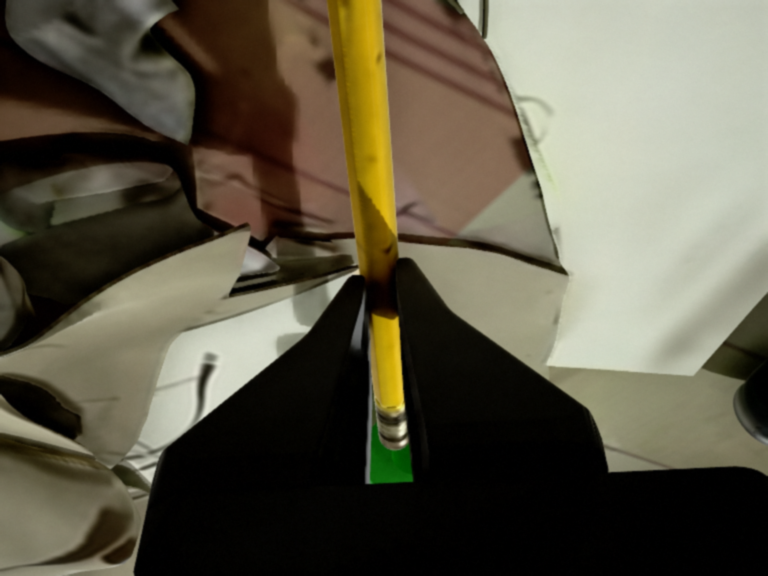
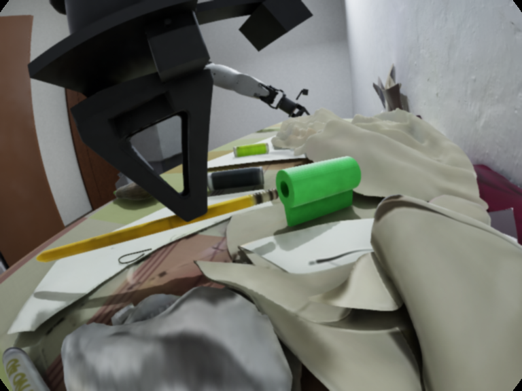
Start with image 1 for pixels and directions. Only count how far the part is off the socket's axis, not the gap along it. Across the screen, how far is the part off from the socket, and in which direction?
4.9 mm to the left
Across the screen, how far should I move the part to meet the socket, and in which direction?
4.9 mm to the right
